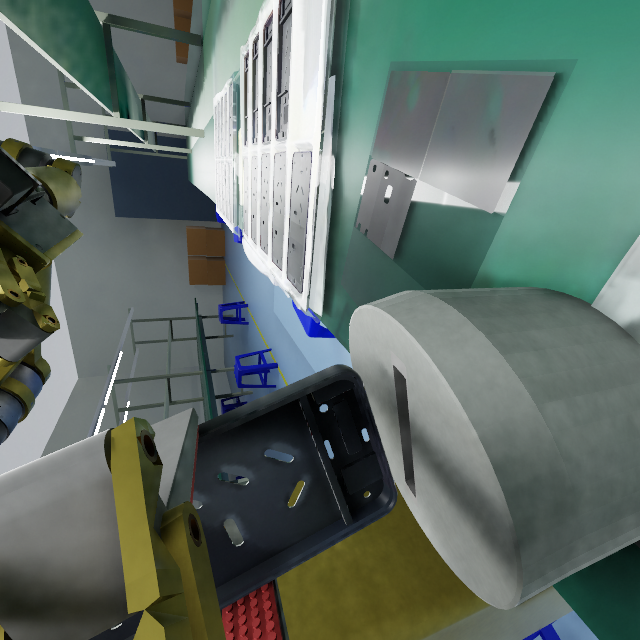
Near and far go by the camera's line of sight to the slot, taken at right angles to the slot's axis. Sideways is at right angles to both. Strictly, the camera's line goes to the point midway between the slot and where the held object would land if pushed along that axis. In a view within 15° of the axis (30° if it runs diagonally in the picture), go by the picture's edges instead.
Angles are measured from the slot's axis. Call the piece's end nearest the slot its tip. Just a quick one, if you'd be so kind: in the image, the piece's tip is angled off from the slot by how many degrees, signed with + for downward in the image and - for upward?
-4°
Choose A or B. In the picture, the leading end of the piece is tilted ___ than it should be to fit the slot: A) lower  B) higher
B
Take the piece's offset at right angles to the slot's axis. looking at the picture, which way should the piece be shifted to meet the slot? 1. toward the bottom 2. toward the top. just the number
1
